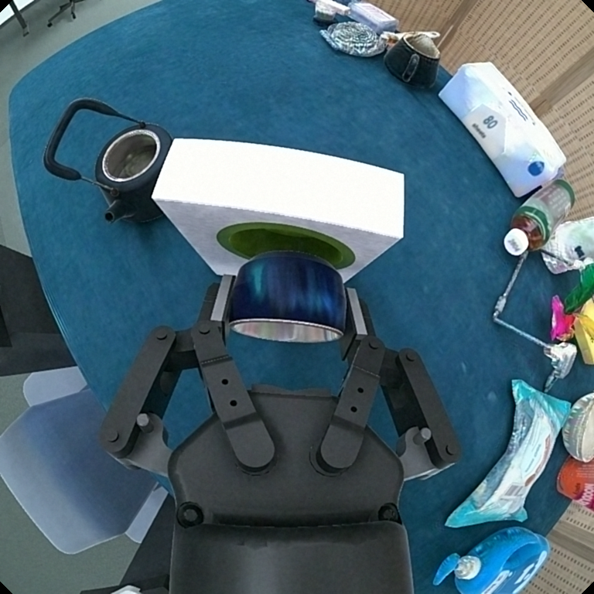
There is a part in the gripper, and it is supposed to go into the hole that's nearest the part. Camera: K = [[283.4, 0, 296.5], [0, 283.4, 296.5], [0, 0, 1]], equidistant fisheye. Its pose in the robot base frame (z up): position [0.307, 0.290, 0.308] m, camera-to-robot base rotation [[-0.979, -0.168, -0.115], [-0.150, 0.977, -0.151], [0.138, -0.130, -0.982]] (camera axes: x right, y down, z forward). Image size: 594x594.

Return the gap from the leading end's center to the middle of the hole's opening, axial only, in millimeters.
8.8 mm

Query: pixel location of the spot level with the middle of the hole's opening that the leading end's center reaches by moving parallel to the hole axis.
(293, 254)

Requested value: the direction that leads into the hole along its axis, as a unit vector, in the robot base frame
[0.00, -1.00, 0.00]

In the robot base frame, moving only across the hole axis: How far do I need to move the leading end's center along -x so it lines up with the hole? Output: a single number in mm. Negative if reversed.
-5.2

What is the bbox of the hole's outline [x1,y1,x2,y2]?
[228, 228, 342, 268]

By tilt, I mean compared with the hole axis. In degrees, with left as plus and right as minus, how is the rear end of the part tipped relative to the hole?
-3.6°

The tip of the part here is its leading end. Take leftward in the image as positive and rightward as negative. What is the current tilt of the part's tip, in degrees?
3.6°

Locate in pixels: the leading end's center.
(291, 269)

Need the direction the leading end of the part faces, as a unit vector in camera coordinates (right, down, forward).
[0.08, -0.95, 0.29]

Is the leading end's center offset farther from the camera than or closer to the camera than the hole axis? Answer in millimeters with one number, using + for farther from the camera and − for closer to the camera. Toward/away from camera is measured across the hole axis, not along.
3.1

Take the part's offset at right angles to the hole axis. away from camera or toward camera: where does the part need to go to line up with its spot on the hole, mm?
toward camera, 3.1 mm

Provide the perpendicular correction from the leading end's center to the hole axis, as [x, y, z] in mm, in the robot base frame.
[5.2, 0.0, 2.8]

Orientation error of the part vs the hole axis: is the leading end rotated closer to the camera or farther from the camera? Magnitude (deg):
farther, 8.4°

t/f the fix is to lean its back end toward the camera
false

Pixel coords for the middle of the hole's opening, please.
(285, 251)

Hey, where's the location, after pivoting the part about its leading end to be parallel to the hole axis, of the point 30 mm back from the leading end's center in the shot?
(282, 321)

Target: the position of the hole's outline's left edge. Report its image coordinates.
(229, 243)

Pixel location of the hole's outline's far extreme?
(283, 265)
